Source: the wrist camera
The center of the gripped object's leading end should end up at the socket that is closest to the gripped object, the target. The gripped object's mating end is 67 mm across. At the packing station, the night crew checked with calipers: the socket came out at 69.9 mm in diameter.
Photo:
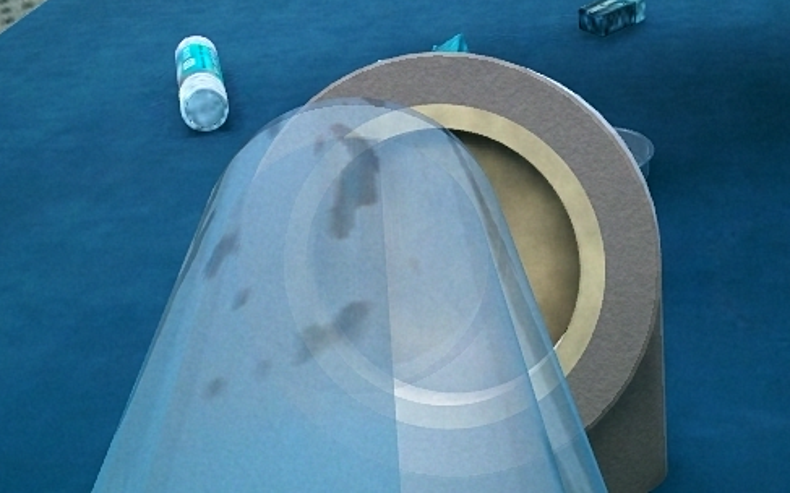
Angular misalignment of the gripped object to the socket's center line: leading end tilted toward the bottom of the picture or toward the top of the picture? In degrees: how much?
14° up

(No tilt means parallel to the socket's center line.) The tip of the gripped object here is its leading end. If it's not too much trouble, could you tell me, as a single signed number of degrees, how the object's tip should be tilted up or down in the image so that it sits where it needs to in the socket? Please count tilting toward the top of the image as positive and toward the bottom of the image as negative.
-14°

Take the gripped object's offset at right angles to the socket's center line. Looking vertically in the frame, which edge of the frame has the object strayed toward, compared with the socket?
The top edge

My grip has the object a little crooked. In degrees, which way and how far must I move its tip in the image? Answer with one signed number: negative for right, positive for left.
-14°

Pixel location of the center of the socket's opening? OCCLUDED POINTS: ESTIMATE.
(439, 267)

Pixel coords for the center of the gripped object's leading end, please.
(353, 239)

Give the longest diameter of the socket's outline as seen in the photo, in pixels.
280

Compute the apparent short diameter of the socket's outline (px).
270

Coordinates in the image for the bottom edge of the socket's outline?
(438, 405)

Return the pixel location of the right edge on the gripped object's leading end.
(500, 230)

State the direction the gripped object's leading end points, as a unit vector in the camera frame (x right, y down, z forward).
[-0.01, -0.28, 0.96]

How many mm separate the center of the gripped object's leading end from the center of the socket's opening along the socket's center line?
Unclear when looking along the axis: probably 10 to 41 mm. A side view would settle it.

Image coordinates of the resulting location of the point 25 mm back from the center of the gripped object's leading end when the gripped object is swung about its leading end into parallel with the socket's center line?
(322, 251)

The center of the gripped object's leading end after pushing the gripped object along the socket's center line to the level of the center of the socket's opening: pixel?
(386, 226)
